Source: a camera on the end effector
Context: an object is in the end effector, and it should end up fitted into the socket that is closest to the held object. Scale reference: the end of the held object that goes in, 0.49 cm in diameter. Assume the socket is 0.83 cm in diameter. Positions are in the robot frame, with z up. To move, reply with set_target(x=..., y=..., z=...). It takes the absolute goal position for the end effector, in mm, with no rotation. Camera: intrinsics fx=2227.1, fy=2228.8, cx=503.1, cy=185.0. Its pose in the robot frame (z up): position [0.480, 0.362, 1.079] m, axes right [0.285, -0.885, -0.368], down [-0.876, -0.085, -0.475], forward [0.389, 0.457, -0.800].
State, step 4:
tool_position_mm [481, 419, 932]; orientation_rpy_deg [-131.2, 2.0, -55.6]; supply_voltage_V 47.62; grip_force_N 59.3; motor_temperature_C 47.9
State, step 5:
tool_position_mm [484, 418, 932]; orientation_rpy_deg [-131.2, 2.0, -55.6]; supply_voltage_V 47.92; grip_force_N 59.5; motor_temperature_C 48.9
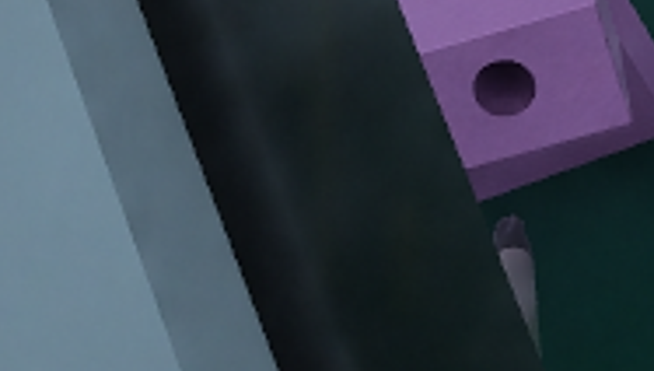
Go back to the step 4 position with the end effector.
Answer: set_target(x=481, y=419, z=932)
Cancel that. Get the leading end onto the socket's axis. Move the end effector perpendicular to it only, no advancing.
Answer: set_target(x=488, y=417, z=938)
